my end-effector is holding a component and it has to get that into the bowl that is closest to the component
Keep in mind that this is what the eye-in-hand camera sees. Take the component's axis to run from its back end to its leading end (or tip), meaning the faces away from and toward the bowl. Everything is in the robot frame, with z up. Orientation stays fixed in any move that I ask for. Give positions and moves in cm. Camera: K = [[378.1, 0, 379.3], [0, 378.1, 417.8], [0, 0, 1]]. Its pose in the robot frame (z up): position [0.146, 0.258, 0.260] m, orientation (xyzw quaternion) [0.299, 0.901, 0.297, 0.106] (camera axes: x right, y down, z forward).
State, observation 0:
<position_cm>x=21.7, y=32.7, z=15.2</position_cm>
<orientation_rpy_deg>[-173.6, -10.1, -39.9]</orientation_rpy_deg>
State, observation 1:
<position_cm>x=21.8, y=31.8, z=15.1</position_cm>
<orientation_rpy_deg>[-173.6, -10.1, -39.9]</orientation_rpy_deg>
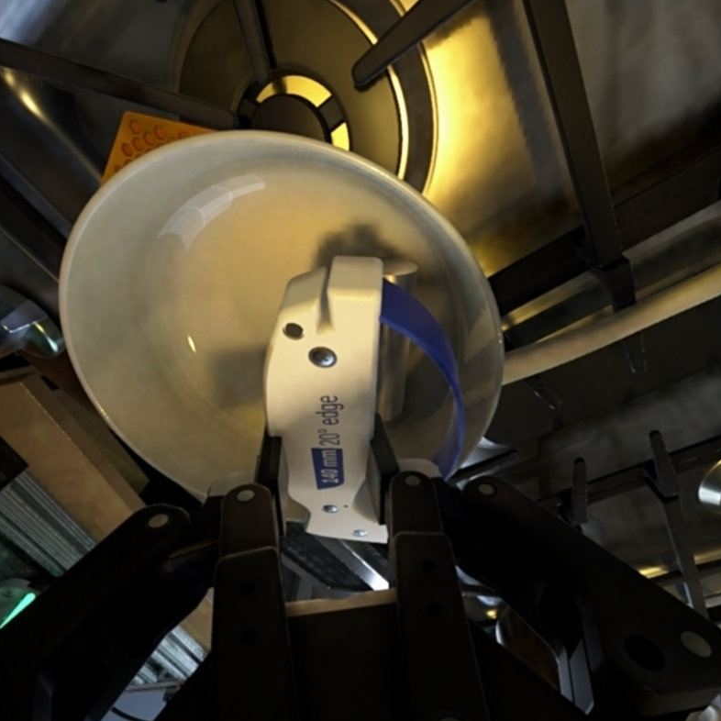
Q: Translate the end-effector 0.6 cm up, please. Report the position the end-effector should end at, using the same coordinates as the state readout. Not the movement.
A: x=21.8, y=31.8, z=15.7
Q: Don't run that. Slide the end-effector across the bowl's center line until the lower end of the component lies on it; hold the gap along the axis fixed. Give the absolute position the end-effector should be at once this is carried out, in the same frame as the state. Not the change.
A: x=24.2, y=29.4, z=15.1
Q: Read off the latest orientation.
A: [-173.6, -10.1, -39.9]
